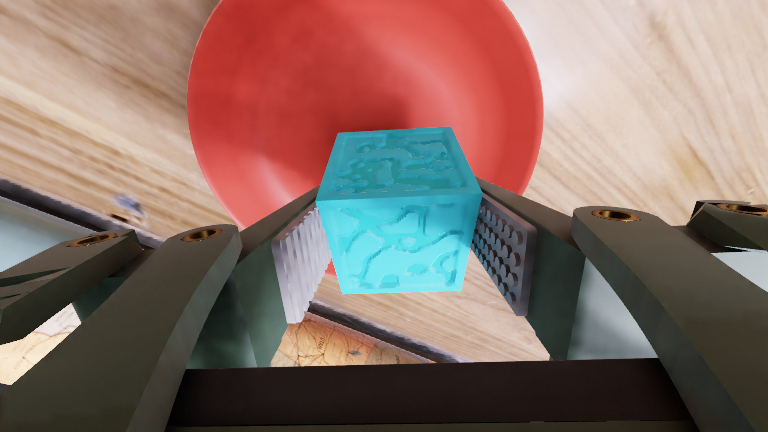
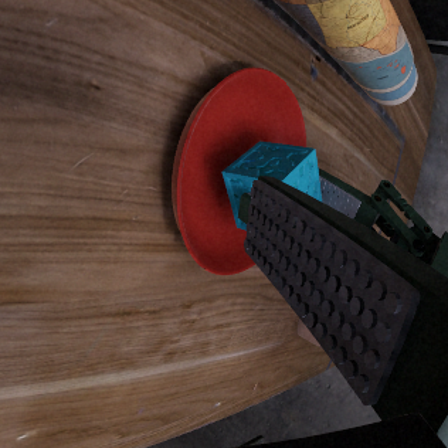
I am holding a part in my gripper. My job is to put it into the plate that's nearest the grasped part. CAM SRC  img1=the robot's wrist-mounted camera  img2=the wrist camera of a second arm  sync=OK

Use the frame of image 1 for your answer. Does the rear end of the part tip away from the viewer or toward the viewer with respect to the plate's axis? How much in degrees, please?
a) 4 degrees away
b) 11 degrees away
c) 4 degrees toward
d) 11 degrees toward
a

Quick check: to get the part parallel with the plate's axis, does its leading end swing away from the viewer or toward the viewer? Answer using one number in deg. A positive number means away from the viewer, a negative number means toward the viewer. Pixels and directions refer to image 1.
4

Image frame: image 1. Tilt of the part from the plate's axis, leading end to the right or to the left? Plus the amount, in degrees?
1 degree right

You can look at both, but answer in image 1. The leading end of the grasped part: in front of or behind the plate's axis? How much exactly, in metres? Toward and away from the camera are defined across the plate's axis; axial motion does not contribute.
0.000 m

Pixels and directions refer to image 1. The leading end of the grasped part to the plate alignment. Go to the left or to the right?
Left

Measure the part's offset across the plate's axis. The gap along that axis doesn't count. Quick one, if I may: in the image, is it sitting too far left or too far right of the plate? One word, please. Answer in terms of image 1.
right
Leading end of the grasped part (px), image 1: (395, 177)
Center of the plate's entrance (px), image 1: (368, 172)
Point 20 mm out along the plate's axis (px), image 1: (366, 193)
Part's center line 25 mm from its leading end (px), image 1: (397, 209)
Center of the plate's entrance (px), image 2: (254, 175)
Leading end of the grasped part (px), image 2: (248, 184)
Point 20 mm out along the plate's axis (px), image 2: (275, 181)
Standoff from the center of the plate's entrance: 0.004 m
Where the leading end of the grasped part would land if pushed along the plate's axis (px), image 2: (244, 182)
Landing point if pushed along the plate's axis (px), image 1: (395, 173)

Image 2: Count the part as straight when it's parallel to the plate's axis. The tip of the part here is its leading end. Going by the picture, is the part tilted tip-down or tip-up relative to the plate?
tip-down

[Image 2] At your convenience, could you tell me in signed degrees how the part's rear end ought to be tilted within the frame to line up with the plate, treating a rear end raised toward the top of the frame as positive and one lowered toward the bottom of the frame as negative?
-4°

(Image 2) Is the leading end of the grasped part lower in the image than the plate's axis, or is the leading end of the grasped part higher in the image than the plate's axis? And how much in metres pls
0.008 m lower

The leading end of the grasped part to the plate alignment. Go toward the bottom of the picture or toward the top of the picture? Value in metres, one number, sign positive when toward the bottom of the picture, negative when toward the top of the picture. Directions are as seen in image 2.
-0.008
